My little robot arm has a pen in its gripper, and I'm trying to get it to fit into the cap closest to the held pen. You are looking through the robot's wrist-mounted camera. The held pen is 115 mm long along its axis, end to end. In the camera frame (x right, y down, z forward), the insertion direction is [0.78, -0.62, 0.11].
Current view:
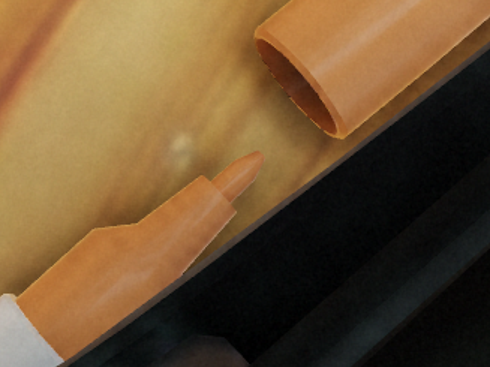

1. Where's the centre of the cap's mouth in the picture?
(296, 86)

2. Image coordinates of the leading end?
(261, 154)

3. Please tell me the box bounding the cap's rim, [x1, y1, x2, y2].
[256, 38, 336, 134]

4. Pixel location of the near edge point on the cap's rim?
(305, 78)

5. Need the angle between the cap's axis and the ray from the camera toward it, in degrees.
79°

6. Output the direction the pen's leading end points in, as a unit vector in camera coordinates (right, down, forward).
[0.74, -0.67, 0.07]

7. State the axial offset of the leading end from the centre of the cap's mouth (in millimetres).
6.5 mm

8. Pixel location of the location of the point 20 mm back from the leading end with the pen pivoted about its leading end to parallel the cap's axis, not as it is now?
(81, 302)

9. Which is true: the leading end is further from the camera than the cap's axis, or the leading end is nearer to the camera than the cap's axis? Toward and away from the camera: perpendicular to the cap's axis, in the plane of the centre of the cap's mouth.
Nearer

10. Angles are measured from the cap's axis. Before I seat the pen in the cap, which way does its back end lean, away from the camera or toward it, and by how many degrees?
Away from the camera, by 3 degrees.

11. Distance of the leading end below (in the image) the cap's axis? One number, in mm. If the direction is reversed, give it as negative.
2.7

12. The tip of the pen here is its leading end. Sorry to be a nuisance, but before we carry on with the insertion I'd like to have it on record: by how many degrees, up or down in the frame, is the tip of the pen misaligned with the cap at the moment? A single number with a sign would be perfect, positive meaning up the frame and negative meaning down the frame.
+3°

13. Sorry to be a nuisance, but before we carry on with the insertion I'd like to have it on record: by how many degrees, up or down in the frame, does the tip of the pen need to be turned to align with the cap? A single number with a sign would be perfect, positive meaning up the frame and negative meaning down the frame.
-3°
